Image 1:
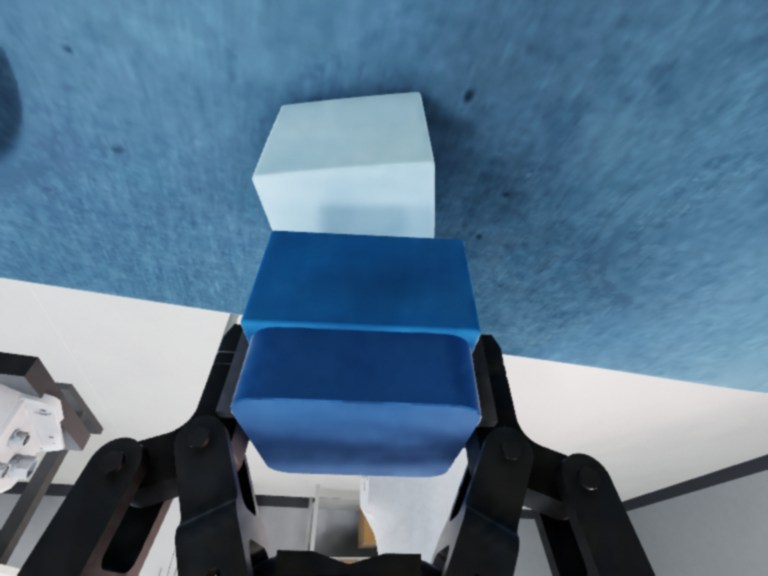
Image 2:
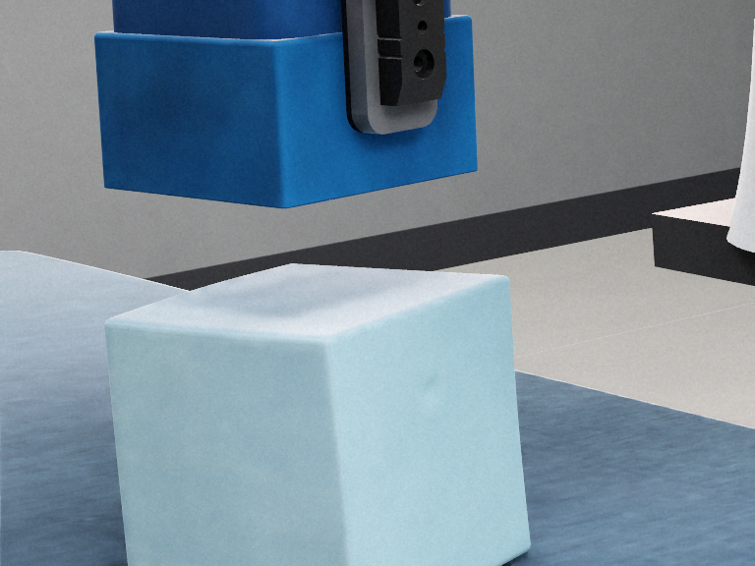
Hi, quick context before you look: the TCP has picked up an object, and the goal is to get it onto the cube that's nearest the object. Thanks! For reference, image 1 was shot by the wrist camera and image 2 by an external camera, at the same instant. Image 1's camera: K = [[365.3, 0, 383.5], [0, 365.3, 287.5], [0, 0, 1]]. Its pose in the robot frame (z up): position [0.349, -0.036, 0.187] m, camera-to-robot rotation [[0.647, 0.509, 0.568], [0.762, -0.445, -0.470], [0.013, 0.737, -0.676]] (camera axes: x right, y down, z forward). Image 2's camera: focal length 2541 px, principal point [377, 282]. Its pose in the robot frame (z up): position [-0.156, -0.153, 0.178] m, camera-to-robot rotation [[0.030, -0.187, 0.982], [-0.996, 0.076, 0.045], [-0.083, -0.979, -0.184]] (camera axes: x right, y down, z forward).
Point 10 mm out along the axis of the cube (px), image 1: [355, 261]
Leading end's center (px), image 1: [366, 296]
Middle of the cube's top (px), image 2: [305, 293]
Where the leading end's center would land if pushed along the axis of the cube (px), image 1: [367, 251]
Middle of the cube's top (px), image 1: [356, 245]
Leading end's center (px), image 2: [290, 179]
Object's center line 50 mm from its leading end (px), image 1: [358, 427]
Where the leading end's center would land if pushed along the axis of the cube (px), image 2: [300, 289]
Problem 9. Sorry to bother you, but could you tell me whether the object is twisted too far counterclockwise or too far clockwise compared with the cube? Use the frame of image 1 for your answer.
Clockwise
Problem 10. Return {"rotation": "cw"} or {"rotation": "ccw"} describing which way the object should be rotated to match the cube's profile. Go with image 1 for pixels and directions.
{"rotation": "ccw"}
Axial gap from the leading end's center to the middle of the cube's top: 26.1 mm
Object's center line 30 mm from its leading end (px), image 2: [284, 50]
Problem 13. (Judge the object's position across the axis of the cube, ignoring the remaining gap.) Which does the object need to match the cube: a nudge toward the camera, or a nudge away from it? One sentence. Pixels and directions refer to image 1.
It needs a nudge toward the camera.
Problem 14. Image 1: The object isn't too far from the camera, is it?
Yes, it is.
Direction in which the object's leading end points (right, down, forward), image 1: [0.02, -0.75, 0.66]
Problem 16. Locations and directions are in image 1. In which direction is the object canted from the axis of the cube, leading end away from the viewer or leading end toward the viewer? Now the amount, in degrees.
Toward, 1°
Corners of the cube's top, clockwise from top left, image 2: [100, 316], [288, 259], [506, 270], [325, 333]
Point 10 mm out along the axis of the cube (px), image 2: [302, 251]
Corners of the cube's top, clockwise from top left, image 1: [252, 180], [436, 164], [433, 293], [300, 302]
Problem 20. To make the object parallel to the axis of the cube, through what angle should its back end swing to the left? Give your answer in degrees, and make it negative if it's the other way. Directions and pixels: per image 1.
-2
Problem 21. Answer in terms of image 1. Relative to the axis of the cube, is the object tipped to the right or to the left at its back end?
Left
